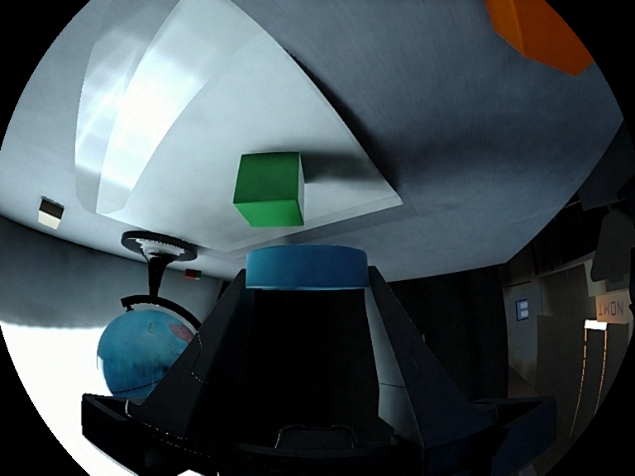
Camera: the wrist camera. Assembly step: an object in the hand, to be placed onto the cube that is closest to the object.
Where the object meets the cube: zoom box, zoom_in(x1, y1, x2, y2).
zoom_in(220, 120, 490, 390)
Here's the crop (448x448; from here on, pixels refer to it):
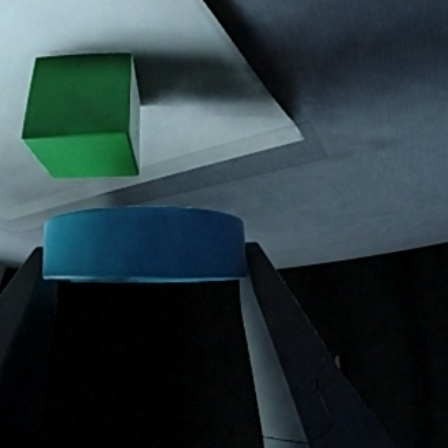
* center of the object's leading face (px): (144, 226)
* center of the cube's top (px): (84, 160)
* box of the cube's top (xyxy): [18, 133, 140, 180]
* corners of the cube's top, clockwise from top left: (18, 139), (129, 133), (140, 177), (51, 180)
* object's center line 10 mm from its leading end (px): (144, 264)
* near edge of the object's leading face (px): (155, 204)
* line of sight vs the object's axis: 81°
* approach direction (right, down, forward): [-0.02, -0.95, 0.32]
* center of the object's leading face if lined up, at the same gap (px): (81, 221)
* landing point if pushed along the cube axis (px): (144, 167)

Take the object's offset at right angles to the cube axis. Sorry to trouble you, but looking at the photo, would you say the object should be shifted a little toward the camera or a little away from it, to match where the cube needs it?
toward

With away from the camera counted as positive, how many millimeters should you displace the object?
-4 mm

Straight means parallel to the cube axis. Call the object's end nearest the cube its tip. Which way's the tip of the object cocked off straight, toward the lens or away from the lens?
Toward
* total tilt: 5°
